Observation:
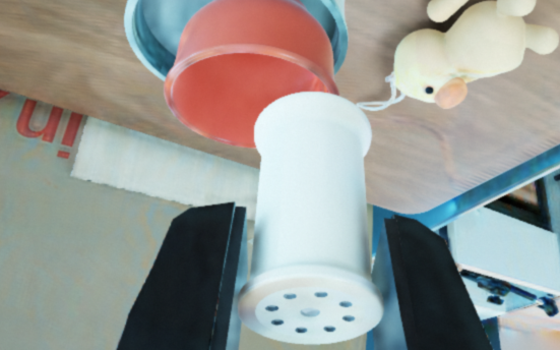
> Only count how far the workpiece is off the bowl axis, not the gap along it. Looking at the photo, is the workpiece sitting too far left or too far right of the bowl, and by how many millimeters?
Too far right, 16 mm

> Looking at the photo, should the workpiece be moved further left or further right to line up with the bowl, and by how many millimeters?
Further left, 16 mm

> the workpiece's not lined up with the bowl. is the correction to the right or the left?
to the left

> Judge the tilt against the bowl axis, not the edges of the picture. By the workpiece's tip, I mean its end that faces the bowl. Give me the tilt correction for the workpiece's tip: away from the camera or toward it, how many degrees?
Toward the camera, 12°

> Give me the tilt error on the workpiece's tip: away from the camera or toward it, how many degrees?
Away from the camera, 12°

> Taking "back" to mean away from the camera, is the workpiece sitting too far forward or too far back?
too far forward

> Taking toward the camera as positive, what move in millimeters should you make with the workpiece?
-7 mm

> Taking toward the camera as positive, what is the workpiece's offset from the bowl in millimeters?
7 mm
